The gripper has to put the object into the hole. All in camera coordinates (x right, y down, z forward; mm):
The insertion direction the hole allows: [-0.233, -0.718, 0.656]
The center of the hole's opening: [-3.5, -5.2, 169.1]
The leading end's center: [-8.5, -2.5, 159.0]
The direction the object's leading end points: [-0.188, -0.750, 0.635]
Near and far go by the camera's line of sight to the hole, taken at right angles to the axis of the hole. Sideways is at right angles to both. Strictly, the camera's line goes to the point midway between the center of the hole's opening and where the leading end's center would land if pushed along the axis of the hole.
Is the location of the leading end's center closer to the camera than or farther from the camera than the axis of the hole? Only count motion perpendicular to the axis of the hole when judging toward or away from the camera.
closer

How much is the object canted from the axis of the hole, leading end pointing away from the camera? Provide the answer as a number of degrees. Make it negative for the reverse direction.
-1.7

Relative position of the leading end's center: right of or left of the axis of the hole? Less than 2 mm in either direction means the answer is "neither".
left

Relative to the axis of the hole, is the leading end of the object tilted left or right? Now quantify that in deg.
right, 3.0°
